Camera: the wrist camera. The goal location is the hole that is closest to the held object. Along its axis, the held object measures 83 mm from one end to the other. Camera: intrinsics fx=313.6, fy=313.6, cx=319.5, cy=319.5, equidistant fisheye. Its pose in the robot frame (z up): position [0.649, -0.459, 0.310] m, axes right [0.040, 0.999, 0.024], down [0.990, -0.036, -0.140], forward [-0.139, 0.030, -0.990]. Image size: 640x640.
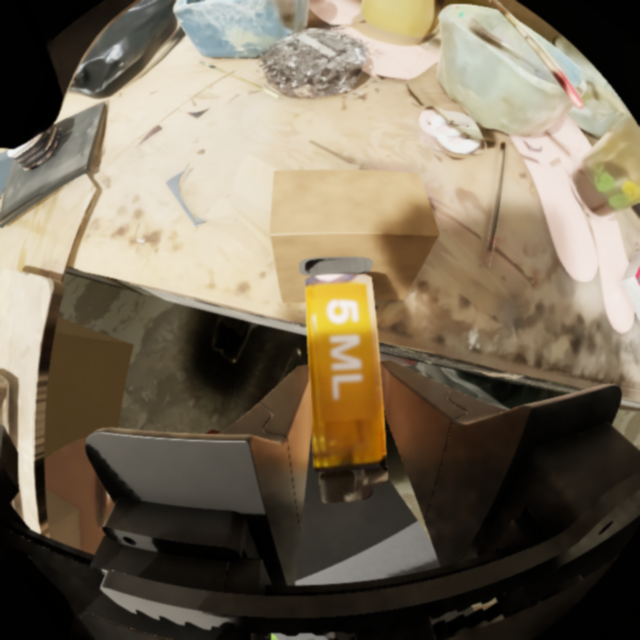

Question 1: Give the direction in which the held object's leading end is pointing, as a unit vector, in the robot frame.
[-0.99, -0.01, -0.14]

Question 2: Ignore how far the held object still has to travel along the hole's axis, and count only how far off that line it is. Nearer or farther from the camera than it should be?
nearer

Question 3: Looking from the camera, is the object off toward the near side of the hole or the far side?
Near side

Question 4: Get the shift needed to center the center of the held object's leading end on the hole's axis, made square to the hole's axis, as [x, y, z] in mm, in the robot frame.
[3.0, 0.8, -10.9]

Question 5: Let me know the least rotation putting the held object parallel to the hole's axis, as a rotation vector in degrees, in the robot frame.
[0, -8, 0]

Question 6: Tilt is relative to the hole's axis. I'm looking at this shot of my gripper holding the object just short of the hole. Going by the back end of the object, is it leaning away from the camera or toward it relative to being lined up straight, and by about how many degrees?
Away from the camera, 8°

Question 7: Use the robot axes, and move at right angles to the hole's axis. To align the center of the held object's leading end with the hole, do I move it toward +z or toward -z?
-z

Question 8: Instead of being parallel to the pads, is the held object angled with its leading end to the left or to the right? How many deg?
0°
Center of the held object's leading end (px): (338, 279)
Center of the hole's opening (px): (336, 266)
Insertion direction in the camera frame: [-0.04, -0.92, 0.40]
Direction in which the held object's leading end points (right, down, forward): [-0.05, -0.96, 0.27]
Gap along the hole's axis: 13.2 mm
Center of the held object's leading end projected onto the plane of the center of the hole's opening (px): (335, 251)
